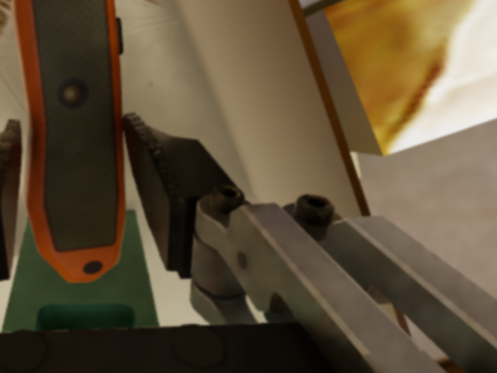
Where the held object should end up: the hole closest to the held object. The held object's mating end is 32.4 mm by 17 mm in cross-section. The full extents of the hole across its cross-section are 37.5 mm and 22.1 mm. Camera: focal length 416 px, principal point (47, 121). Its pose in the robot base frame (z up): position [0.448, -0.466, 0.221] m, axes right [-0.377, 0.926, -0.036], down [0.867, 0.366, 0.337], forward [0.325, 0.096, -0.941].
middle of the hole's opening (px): (85, 326)
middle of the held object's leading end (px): (81, 272)
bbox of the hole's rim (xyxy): [33, 303, 137, 351]
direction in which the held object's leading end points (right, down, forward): [0.10, 0.95, 0.29]
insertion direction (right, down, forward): [0.09, 0.94, 0.33]
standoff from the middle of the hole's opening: 19.6 mm
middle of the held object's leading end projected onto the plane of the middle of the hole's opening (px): (85, 314)
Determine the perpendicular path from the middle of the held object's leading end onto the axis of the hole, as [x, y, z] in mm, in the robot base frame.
[0.1, -0.2, 5.8]
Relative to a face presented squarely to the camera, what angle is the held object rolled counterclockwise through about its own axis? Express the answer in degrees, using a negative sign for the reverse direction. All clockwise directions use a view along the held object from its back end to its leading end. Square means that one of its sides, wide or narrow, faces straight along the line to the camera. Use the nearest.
11
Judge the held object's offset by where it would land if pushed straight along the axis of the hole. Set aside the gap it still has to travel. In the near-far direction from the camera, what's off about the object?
It's too far from the camera.
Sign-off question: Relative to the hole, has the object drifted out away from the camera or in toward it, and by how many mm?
Out away from the camera, 5.8 mm
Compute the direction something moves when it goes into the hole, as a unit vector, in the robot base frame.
[0.89, 0.46, 0.00]
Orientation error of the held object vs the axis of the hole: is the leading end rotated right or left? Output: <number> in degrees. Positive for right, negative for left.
0
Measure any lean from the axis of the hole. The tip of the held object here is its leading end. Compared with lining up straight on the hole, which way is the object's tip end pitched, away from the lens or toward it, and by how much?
Toward the lens, 2°
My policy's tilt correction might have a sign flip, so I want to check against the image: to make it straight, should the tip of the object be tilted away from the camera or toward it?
The tip should be tilted away from the camera.
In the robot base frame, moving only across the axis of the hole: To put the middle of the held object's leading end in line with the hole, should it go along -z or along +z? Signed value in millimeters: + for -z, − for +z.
-5.8
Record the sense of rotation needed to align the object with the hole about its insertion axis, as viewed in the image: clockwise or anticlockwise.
clockwise
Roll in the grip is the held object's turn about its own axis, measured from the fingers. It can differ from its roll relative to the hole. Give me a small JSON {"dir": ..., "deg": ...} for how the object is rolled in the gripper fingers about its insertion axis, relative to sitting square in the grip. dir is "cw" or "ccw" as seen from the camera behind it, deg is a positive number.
{"dir": "ccw", "deg": 10}
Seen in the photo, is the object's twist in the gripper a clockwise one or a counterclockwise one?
It's a counterclockwise twist.
